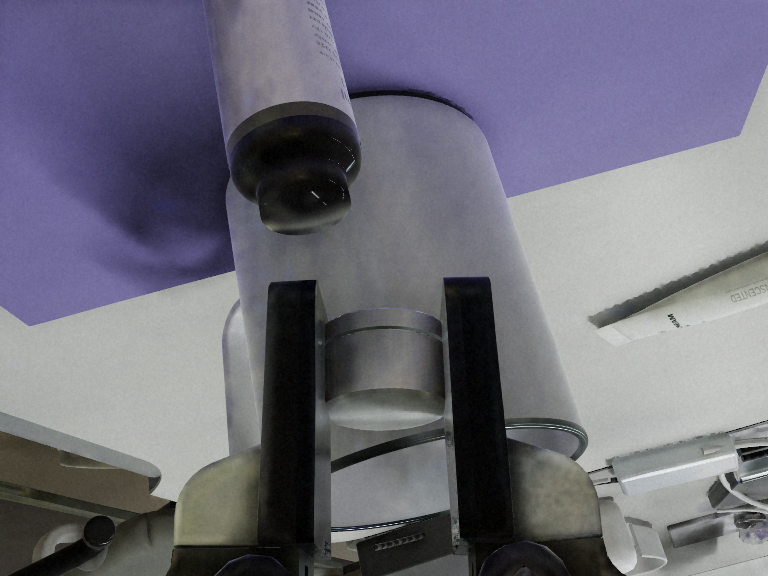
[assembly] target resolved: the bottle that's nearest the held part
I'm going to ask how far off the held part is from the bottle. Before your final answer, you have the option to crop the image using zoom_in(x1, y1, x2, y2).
zoom_in(160, 50, 560, 450)
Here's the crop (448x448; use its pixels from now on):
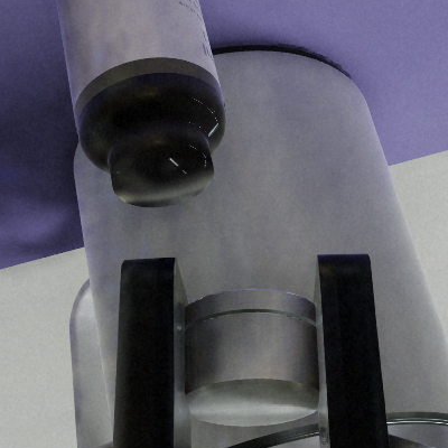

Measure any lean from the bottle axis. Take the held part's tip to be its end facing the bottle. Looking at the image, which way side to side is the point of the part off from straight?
Right

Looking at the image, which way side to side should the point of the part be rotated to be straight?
Left

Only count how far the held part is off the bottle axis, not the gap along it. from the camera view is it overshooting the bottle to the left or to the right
to the right

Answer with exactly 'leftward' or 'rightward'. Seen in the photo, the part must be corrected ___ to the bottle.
leftward

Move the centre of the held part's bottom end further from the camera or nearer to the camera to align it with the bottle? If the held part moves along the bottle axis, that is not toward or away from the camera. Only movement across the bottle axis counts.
nearer

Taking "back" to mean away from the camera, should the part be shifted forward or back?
forward

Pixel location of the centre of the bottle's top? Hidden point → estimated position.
(163, 179)

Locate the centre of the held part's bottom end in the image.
(249, 318)

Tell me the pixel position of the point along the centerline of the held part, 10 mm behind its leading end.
(251, 382)

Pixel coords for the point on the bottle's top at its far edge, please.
(170, 206)

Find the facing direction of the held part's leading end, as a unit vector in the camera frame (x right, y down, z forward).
[-0.03, -0.89, 0.46]

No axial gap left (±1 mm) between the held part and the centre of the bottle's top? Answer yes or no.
no

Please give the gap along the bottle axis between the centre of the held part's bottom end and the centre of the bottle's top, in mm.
24.1

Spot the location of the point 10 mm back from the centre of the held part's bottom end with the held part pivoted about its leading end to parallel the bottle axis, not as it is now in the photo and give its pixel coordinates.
(263, 380)
